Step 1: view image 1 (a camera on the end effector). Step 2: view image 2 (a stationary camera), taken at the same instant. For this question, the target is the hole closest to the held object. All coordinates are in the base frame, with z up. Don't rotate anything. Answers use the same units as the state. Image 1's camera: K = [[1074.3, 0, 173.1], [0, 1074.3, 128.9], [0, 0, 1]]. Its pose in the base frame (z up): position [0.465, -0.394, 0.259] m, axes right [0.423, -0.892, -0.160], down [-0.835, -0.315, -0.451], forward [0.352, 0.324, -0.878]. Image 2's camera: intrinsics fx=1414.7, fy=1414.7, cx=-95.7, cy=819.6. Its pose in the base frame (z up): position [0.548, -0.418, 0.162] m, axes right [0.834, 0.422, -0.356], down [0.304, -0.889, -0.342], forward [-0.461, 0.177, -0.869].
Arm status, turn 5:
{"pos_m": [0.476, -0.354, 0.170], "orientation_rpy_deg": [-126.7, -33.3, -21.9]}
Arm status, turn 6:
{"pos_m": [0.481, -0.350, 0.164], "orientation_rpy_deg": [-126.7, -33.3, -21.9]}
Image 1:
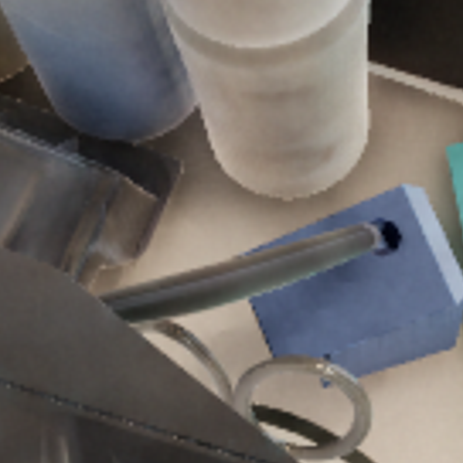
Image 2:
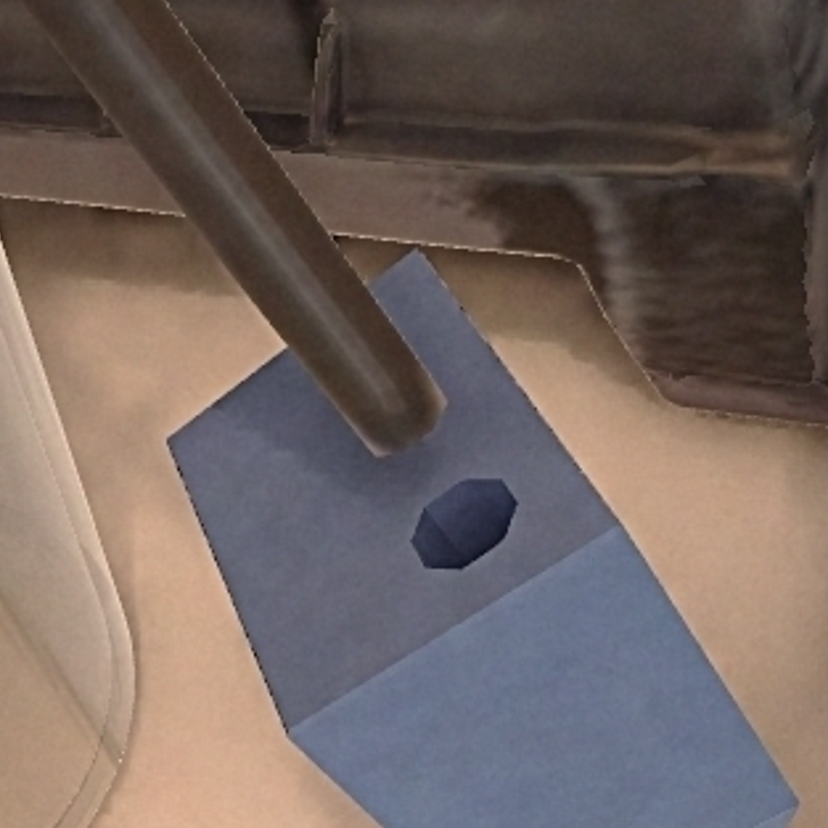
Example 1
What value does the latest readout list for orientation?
[-126.7, -33.3, -21.9]

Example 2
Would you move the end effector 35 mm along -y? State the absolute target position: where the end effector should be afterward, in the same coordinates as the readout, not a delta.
[0.481, -0.385, 0.164]

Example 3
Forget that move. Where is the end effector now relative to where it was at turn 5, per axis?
[0.005, 0.004, -0.006]
